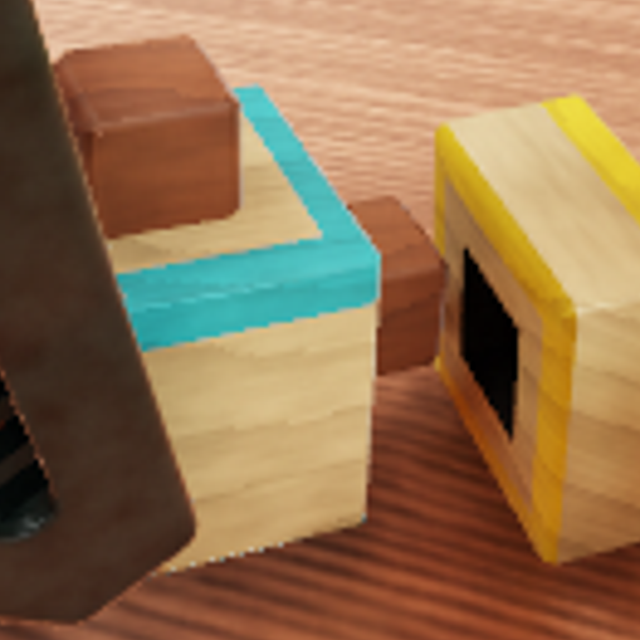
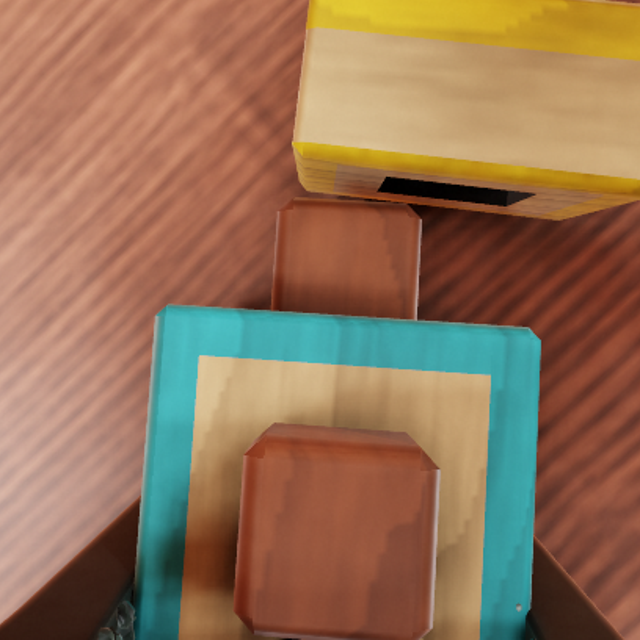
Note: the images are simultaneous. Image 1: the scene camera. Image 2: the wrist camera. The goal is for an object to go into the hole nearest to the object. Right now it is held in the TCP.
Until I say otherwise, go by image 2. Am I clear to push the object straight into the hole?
No. Swing the object's back end 4° to the left and 4° away from the viewer, pivoting on its leading end. Shift the object 9.9 mm to the right and 2.1 mm away from the viewer. Then push it straight in.
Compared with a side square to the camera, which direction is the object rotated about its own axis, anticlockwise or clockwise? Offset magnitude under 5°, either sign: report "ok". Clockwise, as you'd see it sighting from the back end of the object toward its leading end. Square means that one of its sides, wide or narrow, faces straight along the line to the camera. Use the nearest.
ok
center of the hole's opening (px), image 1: [487, 343]
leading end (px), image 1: [422, 278]
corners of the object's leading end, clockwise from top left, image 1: [400, 184], [456, 259], [445, 372], [392, 294]
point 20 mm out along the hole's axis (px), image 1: [284, 391]
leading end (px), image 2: [348, 208]
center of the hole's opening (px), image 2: [450, 193]
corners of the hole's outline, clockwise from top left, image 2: [385, 176], [539, 194], [506, 207], [375, 192]
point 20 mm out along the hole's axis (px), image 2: [426, 390]
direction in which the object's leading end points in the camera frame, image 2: [0.07, -0.99, 0.09]
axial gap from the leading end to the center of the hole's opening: 2.9 mm
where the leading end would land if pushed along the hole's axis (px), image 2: [351, 180]
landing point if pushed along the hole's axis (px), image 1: [450, 272]
